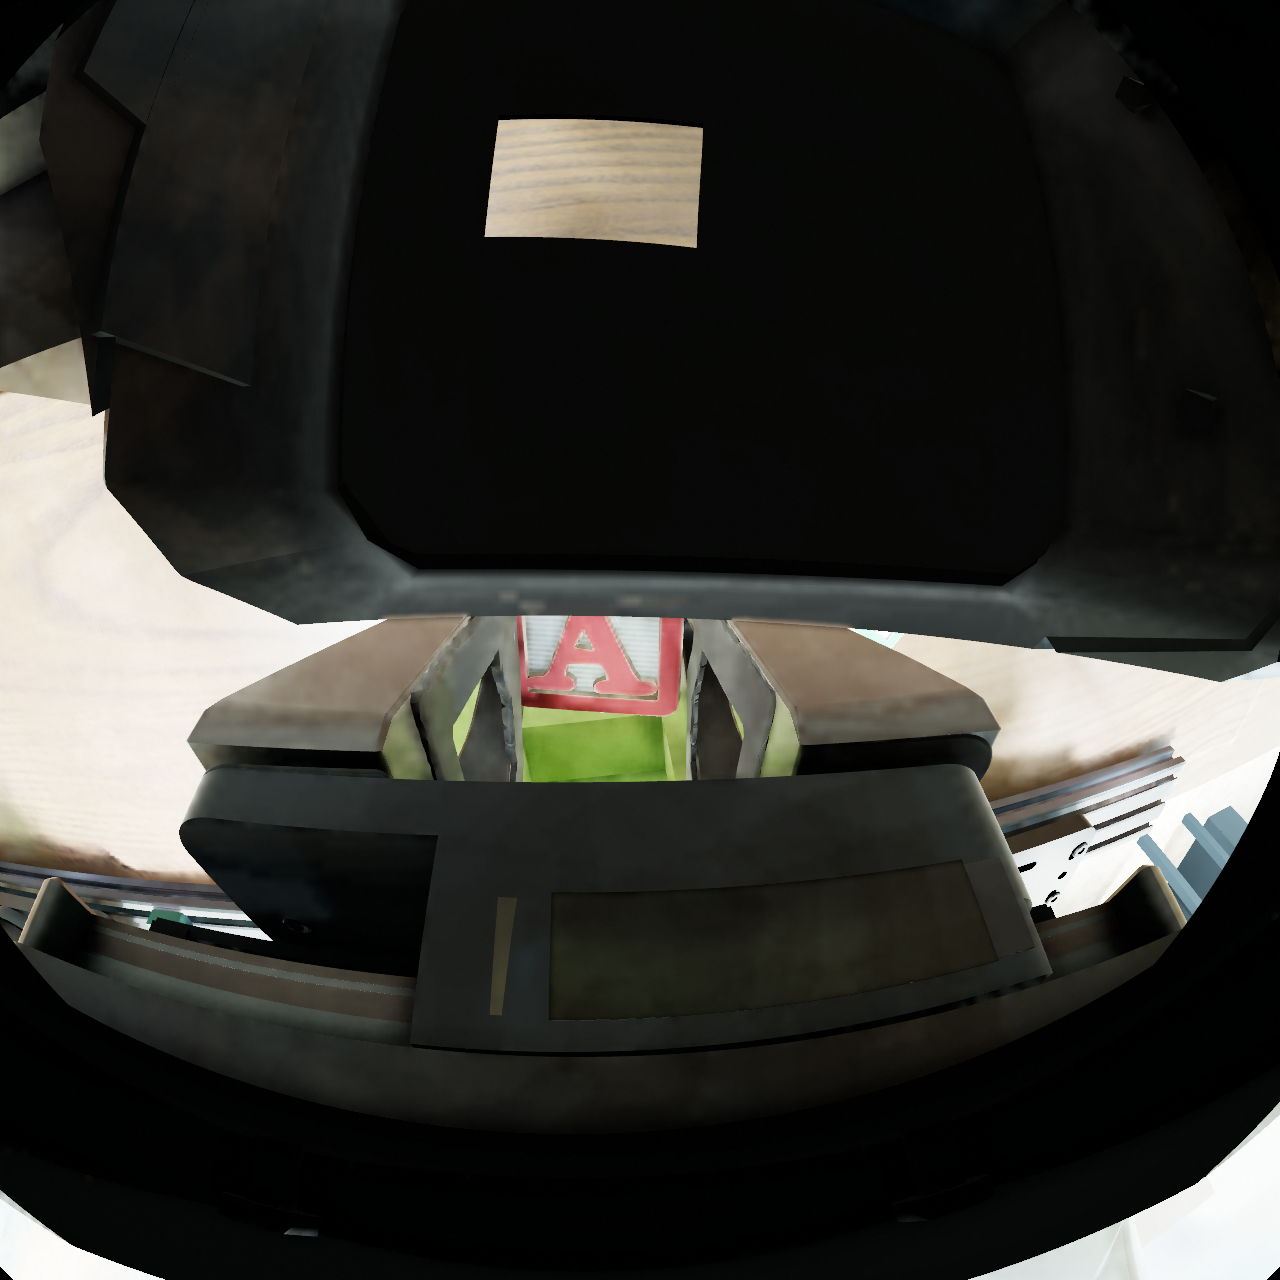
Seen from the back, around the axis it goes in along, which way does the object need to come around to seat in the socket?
Counterclockwise

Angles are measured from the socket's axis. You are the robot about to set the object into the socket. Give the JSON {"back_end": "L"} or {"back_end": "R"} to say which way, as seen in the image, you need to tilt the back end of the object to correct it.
{"back_end": "L"}

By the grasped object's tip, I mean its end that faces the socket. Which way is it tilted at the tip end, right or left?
left

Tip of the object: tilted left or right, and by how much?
Left by 5°

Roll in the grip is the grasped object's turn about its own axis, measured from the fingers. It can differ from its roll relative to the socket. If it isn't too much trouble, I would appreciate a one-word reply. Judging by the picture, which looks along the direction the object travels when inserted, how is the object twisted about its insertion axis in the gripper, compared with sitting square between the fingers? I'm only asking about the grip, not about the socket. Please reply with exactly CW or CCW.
CW

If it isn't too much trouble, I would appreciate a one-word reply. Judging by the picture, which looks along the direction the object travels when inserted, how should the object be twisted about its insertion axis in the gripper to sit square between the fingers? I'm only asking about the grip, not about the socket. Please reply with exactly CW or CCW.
CCW

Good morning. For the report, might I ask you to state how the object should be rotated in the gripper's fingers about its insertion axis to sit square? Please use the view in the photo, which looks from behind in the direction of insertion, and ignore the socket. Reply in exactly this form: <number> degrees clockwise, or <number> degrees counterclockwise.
8 degrees counterclockwise

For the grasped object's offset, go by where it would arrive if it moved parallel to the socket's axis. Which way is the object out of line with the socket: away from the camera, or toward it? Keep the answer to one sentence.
It is out of line away from the camera.

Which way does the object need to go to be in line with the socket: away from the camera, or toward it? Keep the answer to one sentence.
It needs to go toward the camera.

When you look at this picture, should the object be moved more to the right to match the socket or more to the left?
left

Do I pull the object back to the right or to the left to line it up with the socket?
left

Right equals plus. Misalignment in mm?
6 mm
